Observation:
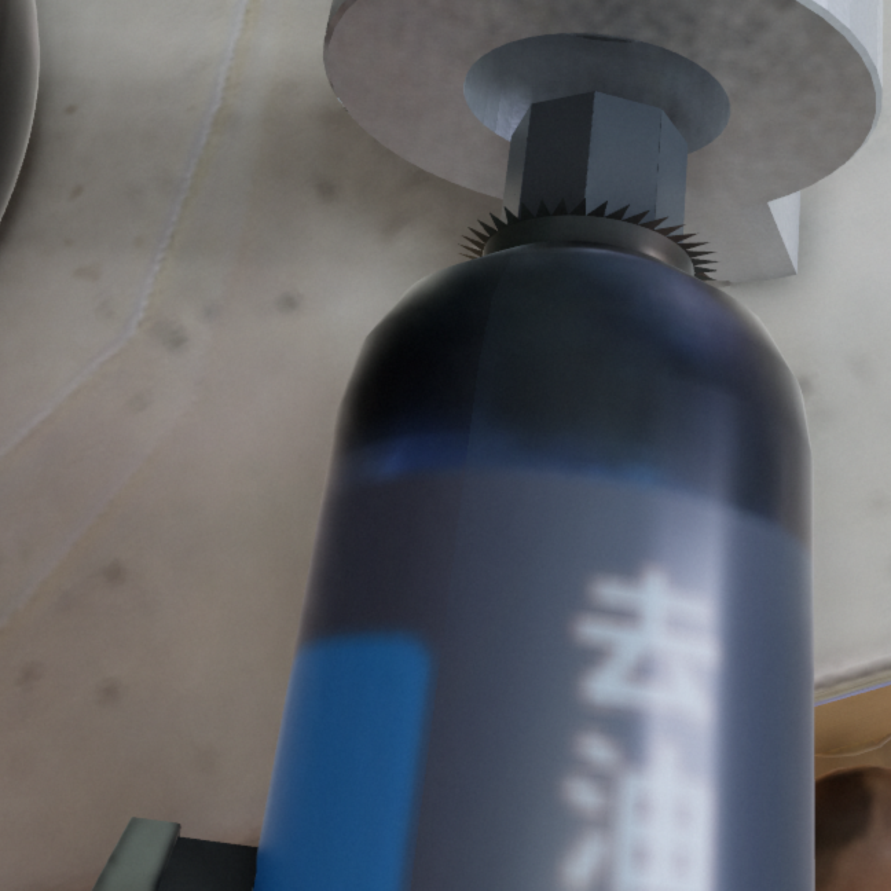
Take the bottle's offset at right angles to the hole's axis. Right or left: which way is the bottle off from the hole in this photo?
It's off to the right.

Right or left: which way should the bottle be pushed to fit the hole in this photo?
It should be pushed to the left.

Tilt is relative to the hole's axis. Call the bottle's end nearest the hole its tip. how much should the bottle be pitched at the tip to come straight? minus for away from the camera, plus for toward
+4°

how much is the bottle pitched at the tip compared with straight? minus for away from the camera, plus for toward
-4°
